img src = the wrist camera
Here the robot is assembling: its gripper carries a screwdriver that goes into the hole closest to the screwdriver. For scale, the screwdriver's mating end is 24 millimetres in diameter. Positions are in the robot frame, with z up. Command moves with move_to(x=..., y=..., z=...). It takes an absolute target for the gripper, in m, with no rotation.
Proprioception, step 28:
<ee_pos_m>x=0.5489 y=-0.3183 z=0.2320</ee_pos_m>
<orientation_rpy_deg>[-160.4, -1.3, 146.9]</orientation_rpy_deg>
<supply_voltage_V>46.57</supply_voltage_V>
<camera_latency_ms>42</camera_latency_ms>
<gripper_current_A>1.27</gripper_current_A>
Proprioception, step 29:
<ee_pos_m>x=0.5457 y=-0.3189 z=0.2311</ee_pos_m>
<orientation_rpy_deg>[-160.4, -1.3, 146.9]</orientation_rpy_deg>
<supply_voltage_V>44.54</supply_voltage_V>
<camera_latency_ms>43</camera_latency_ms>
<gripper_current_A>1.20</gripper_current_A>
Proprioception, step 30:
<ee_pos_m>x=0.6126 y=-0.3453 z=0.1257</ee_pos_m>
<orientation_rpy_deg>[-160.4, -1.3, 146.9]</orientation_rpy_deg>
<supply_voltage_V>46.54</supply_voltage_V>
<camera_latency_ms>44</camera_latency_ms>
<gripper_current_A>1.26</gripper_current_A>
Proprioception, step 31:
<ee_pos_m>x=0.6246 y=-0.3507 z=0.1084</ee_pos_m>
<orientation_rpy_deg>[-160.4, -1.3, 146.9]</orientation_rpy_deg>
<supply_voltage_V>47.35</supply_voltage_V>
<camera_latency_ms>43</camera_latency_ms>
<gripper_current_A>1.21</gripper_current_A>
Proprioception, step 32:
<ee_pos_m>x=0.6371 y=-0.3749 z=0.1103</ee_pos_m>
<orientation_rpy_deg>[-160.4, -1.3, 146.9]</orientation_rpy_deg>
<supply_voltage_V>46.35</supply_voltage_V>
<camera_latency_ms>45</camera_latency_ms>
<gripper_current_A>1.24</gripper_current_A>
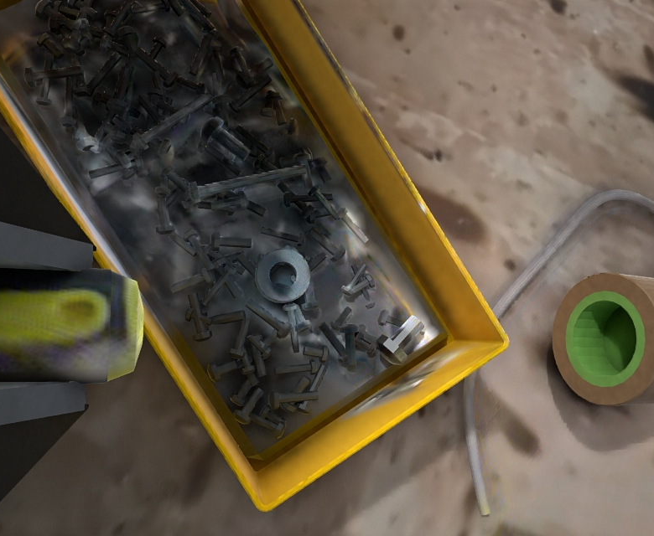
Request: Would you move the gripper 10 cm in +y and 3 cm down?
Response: move_to(x=0.6371, y=-0.2749, z=0.0803)
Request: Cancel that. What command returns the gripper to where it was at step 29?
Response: move_to(x=0.5457, y=-0.3189, z=0.2311)
